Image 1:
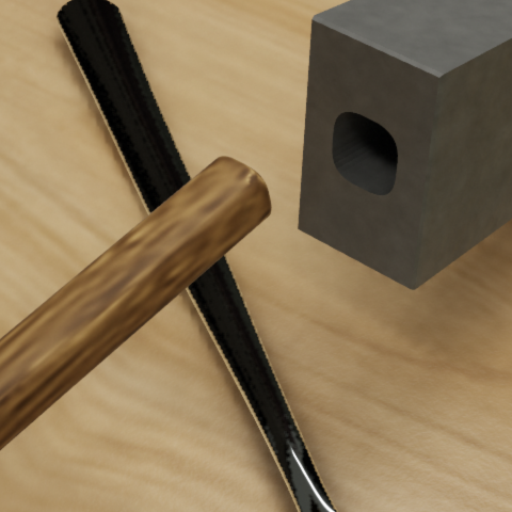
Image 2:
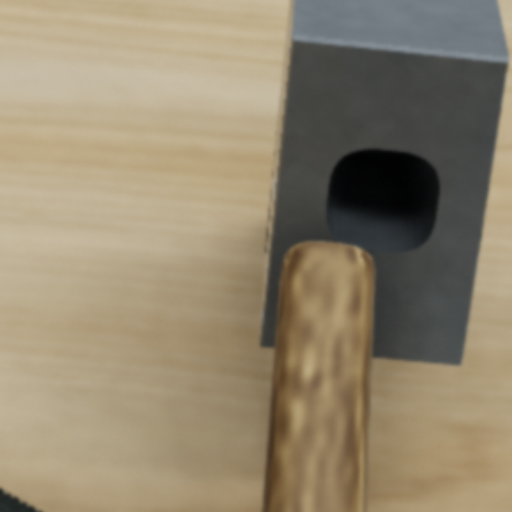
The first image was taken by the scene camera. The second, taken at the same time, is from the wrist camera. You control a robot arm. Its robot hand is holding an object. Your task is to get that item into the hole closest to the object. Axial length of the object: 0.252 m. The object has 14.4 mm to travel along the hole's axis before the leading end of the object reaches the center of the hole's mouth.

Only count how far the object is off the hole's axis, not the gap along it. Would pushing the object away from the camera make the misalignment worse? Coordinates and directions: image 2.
No

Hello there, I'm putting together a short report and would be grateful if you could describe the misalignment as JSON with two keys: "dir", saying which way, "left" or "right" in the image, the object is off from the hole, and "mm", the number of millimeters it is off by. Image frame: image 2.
{"dir": "left", "mm": 4.6}

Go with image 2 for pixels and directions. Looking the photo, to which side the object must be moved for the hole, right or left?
Right

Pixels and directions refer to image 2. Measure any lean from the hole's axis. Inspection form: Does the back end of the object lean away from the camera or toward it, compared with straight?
The back end leans 16° away from the camera.

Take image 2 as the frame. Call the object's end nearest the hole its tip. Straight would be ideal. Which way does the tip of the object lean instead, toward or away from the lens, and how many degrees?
Toward the lens, 16°

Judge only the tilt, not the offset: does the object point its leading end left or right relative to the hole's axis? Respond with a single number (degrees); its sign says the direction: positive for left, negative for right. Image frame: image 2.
-2

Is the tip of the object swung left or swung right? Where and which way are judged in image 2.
It's swung right.

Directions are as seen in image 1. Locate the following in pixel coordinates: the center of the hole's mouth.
[364, 154]

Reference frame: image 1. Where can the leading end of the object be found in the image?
[247, 183]

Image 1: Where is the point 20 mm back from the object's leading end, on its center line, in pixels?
[111, 300]

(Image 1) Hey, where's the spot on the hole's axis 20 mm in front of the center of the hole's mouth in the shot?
[244, 222]

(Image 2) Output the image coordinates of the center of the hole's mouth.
[382, 201]

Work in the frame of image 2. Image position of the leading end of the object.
[327, 272]

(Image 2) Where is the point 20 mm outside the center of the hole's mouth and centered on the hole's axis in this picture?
[387, 314]

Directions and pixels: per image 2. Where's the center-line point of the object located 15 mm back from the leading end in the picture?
[319, 414]

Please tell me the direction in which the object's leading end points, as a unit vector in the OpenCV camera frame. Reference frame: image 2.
[0.01, -0.65, 0.76]

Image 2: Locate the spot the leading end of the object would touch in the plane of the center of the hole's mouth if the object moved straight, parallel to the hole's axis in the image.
[329, 194]

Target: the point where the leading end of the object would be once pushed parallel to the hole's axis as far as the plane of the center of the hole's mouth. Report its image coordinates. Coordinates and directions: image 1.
[333, 137]
